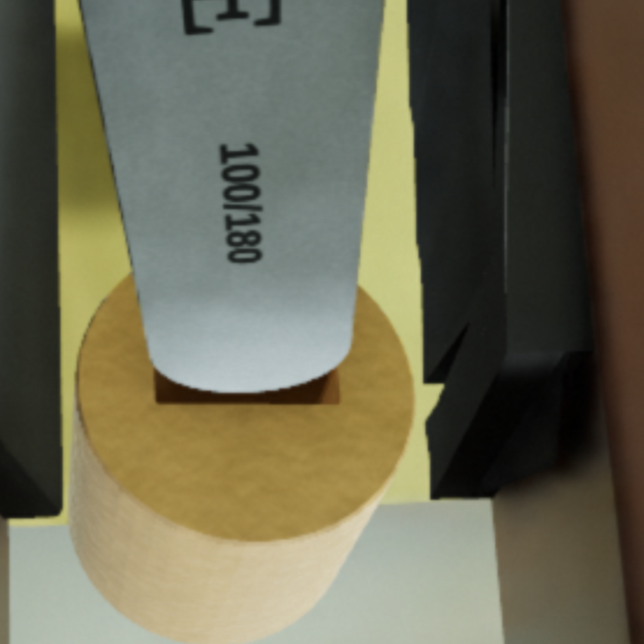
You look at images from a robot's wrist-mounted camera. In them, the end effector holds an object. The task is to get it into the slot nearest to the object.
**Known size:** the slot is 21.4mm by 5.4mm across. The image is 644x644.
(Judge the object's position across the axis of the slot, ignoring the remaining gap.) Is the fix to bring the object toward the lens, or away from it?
Away from the lens, 8.0 mm.
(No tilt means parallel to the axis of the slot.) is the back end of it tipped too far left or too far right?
left
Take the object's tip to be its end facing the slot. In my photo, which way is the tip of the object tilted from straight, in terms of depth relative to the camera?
Away from the camera
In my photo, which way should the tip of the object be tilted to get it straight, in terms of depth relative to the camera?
Toward the camera
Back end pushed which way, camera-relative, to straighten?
Away from the camera.
